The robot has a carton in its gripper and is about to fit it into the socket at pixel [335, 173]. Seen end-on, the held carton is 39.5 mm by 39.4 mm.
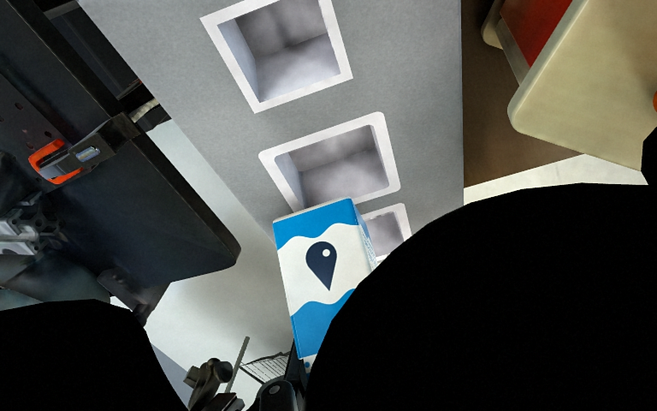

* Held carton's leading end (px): (320, 220)
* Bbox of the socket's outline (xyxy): [272, 122, 390, 213]
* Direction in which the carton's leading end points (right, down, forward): [-0.23, -0.87, 0.44]
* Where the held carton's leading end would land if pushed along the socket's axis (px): (318, 210)
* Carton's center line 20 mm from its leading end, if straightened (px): (327, 253)
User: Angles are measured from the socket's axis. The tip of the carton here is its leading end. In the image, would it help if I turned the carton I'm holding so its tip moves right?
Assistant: Yes
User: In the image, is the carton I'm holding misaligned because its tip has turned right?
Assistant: No
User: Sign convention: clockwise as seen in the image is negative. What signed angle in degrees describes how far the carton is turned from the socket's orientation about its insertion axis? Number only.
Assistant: 2
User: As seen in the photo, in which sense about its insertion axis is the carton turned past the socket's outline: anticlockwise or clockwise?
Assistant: anticlockwise
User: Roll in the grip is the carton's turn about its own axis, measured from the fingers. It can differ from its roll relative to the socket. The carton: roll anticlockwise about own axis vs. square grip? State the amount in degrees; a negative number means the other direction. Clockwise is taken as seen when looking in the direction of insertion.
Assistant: 2
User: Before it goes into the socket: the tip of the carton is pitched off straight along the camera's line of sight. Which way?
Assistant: Toward the lens
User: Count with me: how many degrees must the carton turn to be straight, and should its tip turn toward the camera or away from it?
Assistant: 11 degrees, away from the camera.
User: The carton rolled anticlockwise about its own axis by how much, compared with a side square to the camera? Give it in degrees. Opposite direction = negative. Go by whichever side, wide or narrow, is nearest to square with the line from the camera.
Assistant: 11
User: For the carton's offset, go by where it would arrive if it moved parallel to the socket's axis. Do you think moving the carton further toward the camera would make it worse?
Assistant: No
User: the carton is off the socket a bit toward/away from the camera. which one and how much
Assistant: away, 25.0 mm
